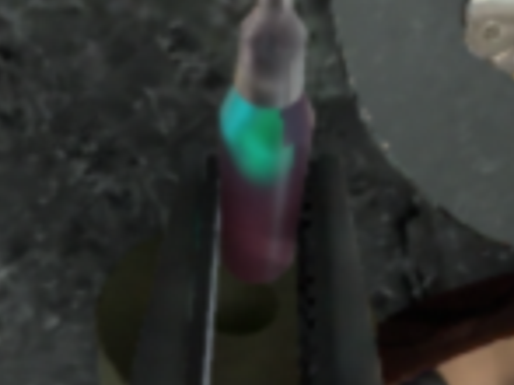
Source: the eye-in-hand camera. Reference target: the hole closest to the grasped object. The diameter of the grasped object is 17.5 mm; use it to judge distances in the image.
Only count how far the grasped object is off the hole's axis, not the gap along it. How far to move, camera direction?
1.9 mm toward the camera.
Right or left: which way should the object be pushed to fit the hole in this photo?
It should be pushed to the left.
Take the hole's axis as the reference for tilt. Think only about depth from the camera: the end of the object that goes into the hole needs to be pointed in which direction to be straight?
Toward the camera
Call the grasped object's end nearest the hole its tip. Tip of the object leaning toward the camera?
No
